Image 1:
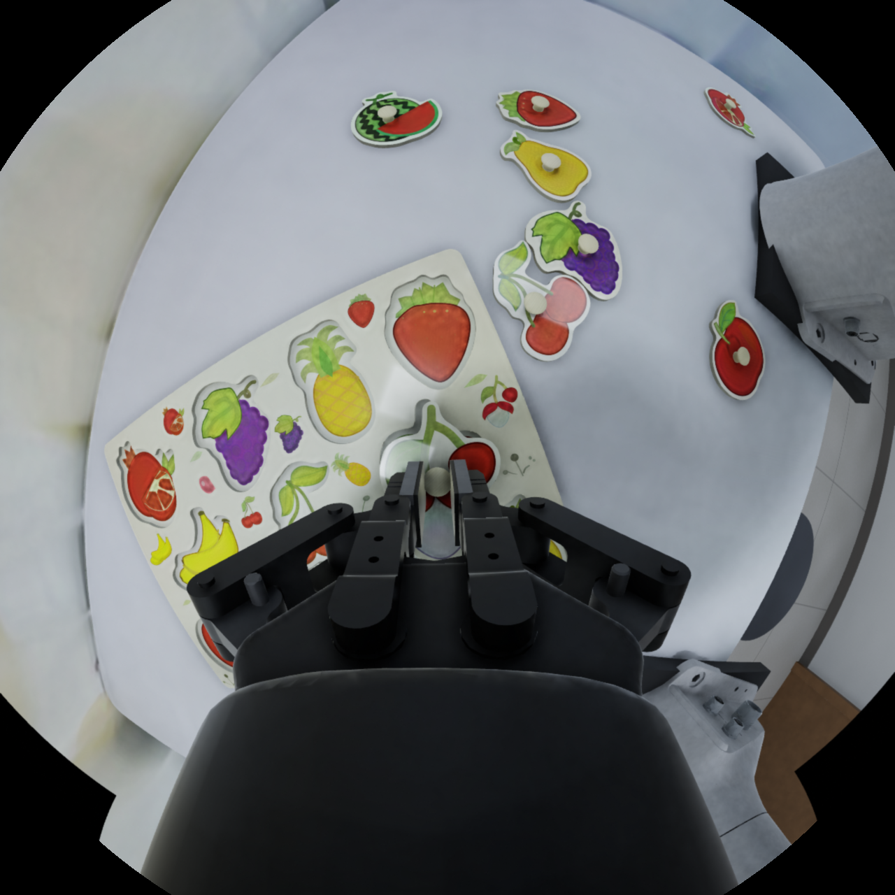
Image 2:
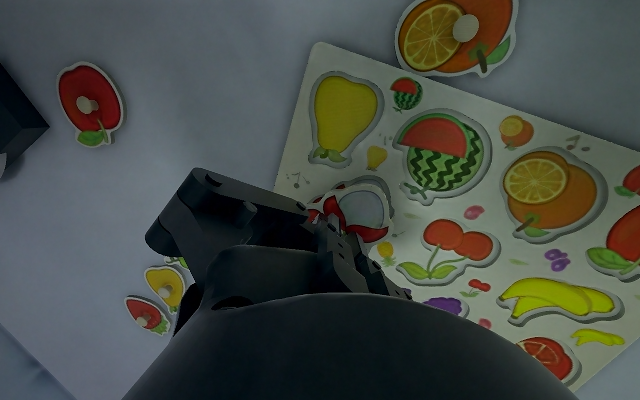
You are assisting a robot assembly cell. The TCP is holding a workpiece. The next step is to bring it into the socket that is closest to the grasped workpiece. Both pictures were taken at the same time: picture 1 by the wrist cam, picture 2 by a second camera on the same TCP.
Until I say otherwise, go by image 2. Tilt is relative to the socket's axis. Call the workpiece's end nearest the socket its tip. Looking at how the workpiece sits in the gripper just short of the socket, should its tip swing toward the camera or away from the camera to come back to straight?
Its tip should swing 4° away from the camera.
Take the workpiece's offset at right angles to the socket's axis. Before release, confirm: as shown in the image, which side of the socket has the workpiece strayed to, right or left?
Left
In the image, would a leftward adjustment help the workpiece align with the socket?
No
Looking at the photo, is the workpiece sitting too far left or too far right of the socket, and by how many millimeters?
Too far left, 2.9 mm
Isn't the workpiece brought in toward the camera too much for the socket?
Yes
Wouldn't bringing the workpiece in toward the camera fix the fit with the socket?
No
